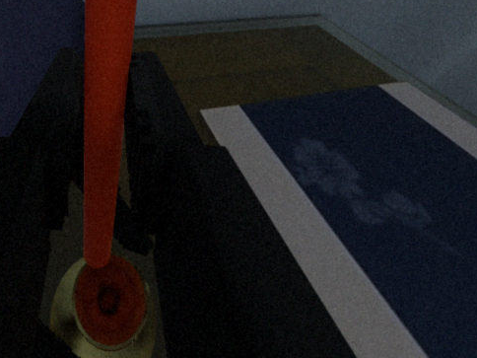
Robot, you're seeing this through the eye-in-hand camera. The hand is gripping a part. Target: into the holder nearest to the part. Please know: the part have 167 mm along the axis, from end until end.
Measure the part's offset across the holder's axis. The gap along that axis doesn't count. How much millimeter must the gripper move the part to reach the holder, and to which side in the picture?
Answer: 6.8 mm to the right
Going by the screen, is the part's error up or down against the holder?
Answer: The error is up on the screen.
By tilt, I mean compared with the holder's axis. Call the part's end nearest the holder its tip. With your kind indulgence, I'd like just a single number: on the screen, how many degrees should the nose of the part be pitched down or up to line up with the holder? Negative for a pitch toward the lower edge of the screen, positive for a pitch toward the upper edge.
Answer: +11°
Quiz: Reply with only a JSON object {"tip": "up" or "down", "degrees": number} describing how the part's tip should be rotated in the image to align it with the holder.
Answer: {"tip": "up", "degrees": 11}
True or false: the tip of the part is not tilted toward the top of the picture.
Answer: True
